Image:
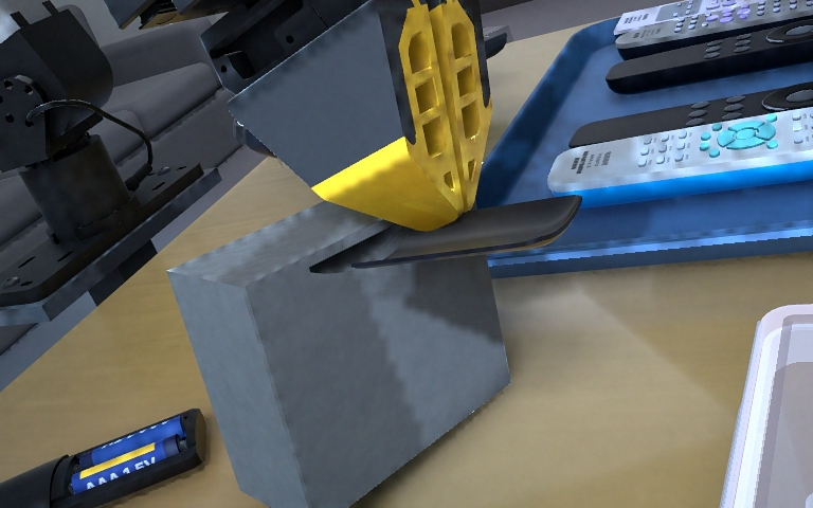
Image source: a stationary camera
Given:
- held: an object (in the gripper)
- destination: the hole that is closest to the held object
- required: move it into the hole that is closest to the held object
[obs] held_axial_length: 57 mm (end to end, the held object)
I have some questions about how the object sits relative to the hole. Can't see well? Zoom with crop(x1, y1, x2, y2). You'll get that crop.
crop(190, 20, 640, 470)
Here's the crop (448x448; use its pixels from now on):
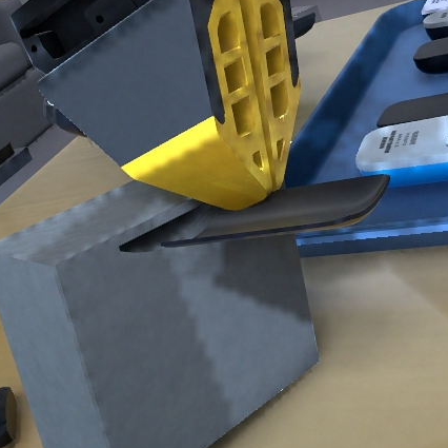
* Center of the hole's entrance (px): (169, 233)
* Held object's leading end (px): (196, 228)
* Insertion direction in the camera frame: [-0.69, -0.09, 0.72]
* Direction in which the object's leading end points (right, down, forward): [-0.82, 0.11, 0.56]
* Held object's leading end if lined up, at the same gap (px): (182, 234)
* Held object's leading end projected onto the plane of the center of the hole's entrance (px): (183, 227)

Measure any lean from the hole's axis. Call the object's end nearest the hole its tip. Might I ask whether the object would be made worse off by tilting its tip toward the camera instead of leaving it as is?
Yes

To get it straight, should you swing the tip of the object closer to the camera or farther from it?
farther

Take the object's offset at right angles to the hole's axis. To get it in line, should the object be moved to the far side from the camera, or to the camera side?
To the camera side, 5.2 mm.

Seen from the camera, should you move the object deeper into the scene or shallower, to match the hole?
Shallower

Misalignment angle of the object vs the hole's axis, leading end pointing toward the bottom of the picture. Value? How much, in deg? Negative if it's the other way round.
+13

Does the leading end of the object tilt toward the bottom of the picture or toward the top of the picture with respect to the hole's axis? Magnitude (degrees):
Down, 13°
